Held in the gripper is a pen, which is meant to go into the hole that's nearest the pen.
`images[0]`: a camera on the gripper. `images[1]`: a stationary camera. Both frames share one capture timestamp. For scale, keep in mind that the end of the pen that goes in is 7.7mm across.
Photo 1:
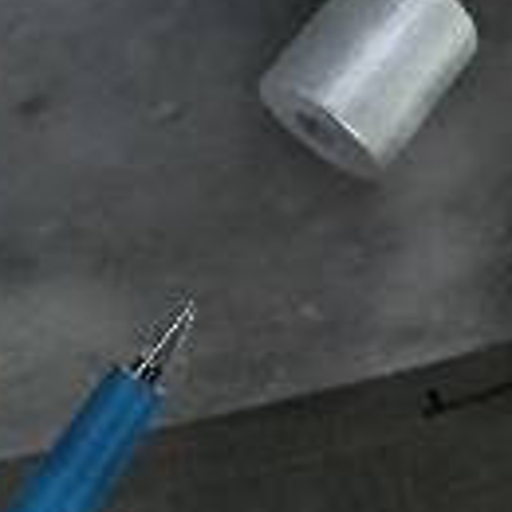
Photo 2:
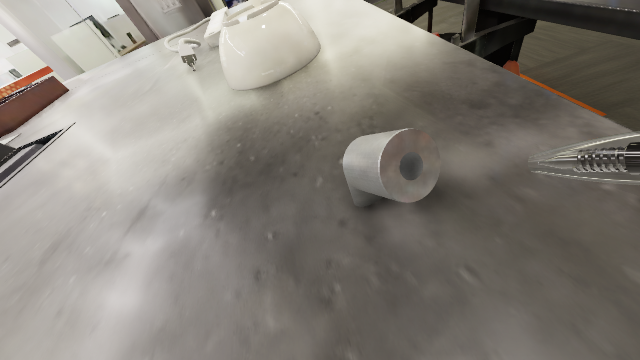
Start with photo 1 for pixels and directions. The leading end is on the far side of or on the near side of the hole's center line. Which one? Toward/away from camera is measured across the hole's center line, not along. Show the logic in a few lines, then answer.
Photo 1: leading end at (190, 301), hole at (317, 131)
Photo 2: leading end at (533, 163), hole at (411, 166)
Let g be the gap along the axis, d the offset away from photo 1's camera, and s the offset to the right in photo 1
s ≈ 1.5 mm
In photo 1 it looks 33.4 mm out along the axis: 0.97 g + 0.26 d = 33.4
In photo 2 it looks 21.5 mm out along the axis: 0.64 g + 0.72 d + 0.27 s = 21.5
Solving: g = 34.9 mm, d = -1.7 mm
=> near side

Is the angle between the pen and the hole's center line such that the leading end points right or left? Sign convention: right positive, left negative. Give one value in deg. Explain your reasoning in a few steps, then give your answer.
Leading end at (190, 301)
30 mm back along its center line: (87, 457)
If it were straight, that would be at (70, 446)
The difference has a component of 20.2 px right
At about 6.33 px/mm, that's 20.2 / 6.33 = 3.2 mm
Its tail end leans asin(3.2 / 30) = 6° that way, so its leading end points left
=> -6
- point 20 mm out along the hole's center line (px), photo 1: (242, 223)
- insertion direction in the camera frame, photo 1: [0.63, -0.76, 0.15]
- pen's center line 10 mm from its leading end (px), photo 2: (614, 159)
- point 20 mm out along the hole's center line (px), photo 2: (465, 169)
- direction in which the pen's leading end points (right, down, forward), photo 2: [-0.36, -0.01, 0.93]
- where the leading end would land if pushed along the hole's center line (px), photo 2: (409, 159)
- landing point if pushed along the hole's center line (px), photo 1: (327, 134)

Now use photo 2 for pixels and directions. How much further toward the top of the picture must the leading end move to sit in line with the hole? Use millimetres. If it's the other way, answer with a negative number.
-2.1

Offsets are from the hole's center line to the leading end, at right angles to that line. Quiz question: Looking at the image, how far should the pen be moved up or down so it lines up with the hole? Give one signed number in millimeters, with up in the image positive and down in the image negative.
-2.1 mm
